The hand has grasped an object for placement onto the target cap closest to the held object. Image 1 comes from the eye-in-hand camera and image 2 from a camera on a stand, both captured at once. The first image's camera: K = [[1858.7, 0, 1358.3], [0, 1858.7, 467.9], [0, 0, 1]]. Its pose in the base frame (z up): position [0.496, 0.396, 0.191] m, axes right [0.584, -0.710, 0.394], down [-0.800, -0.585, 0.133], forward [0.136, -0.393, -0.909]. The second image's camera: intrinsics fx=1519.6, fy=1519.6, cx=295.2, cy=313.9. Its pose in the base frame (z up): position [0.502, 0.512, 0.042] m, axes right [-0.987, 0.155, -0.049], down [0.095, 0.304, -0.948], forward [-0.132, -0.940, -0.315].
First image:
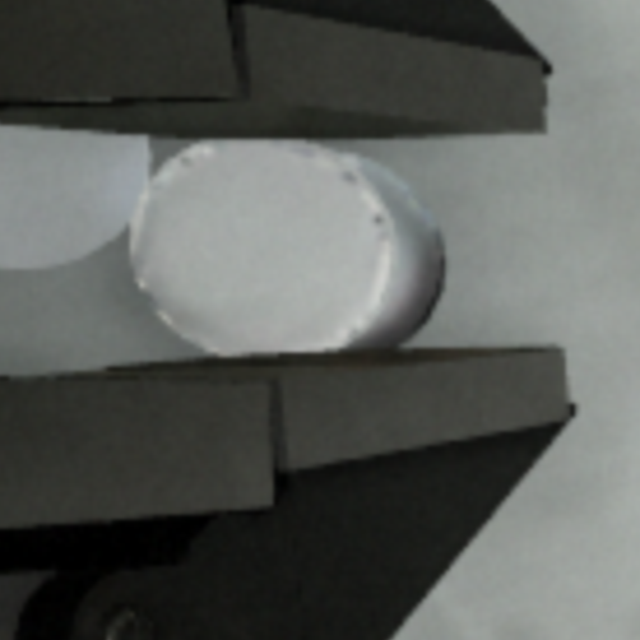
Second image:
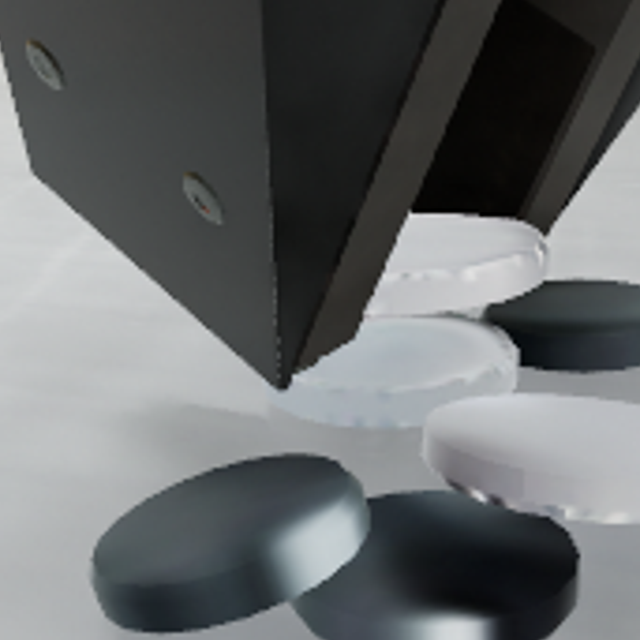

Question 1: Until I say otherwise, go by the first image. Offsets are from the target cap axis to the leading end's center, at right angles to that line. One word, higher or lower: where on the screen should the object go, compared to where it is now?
lower
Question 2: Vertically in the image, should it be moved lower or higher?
Lower
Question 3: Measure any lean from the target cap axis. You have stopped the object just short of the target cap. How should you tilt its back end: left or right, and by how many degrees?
Left, 3°
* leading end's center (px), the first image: x=269, y=248
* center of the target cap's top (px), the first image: x=323, y=259
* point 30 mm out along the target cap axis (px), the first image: x=277, y=271
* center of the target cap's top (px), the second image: x=388, y=344
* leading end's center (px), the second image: x=413, y=278
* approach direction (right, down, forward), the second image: [0.05, 0.95, 0.31]
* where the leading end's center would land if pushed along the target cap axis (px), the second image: x=415, y=357
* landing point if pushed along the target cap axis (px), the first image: x=278, y=246
